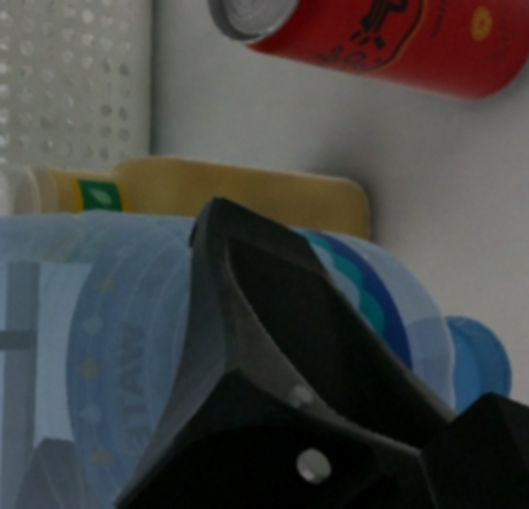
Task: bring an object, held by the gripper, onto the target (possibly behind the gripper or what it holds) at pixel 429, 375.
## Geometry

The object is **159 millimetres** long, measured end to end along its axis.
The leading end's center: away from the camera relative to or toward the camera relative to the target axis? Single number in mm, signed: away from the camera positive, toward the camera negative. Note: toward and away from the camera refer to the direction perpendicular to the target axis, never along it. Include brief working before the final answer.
Leading end at (353, 368), target at (429, 375)
Gap along the axis ≈ 32.8 mm
Pushed straight on, it lands at (436, 362)
Its miss has a component of 8.9 px toward the camera
Scale that way ≈ 3.2 px/mm
Offset = 8.9 / 3.2 = 2.8 mm
Answer: -2.8

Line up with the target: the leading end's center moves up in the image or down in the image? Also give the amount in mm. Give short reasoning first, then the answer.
Leading end at (353, 368), target at (429, 375)
Gap along the axis ≈ 32.8 mm
Pushed straight on, it lands at (436, 362)
Its miss has a component of 12.4 px up in the image
Scale that way ≈ 3.83 px/mm
Offset = 12.4 / 3.83 = 3.2 mm
Answer: 3.2 mm down

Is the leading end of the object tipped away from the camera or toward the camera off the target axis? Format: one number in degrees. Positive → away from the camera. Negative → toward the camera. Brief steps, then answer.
If it were straight, the object would be seen about 41° from end-on
It's seen about 38° from end-on
Its back end leans 41 - 38 = 3° toward the camera, so its leading end points away from the camera
Answer: 3
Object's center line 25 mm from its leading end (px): (282, 373)
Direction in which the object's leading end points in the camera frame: [0.77, 0.04, 0.64]
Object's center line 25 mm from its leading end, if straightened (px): (278, 373)
